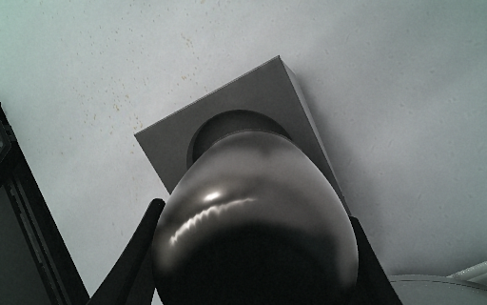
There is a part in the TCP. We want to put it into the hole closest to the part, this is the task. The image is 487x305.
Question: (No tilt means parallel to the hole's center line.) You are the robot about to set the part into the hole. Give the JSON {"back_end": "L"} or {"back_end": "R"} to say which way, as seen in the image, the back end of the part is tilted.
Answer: {"back_end": "R"}
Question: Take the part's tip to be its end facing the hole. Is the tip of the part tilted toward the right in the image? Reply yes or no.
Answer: no
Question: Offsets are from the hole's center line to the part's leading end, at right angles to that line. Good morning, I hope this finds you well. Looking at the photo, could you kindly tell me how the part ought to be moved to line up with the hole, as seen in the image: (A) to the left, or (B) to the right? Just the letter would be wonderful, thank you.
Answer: A
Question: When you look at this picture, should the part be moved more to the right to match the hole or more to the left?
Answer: left
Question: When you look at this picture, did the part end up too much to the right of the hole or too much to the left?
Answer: right
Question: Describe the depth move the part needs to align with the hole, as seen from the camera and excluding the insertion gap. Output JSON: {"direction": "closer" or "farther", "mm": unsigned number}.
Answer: {"direction": "closer", "mm": 2}
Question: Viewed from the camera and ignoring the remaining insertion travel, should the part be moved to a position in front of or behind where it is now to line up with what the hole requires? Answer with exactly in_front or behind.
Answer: in_front
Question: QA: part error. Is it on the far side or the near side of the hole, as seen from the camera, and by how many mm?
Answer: Far side, 2 mm
